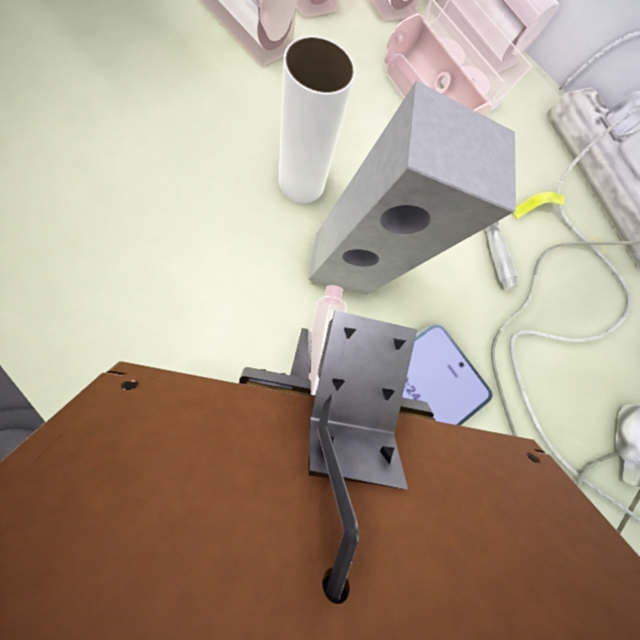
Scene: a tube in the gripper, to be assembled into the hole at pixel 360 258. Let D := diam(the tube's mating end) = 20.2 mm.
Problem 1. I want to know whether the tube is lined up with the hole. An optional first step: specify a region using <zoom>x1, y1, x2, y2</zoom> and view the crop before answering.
<zoom>250, 210, 390, 350</zoom>
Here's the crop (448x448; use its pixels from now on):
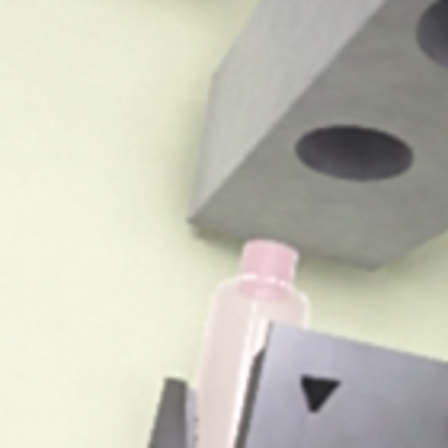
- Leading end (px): [271, 250]
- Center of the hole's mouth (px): [353, 155]
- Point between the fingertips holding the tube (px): [235, 430]
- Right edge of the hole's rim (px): [413, 162]
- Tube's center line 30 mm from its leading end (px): [244, 391]
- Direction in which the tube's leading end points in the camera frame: [0.19, -0.96, 0.21]
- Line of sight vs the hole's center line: 63.4°
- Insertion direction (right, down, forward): [0.15, -0.96, 0.24]
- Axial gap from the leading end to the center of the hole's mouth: 18.4 mm
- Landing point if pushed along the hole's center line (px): [283, 168]

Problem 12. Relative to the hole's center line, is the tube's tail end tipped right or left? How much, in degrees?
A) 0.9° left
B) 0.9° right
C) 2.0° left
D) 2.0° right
C

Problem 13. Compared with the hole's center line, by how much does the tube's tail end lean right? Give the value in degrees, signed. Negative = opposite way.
-2.0

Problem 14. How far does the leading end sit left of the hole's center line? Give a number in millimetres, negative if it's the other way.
13.8

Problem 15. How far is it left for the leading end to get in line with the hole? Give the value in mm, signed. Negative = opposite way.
-13.8

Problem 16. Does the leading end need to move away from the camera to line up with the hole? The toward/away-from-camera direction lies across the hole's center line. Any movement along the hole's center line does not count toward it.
No

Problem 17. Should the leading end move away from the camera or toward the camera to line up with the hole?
Toward
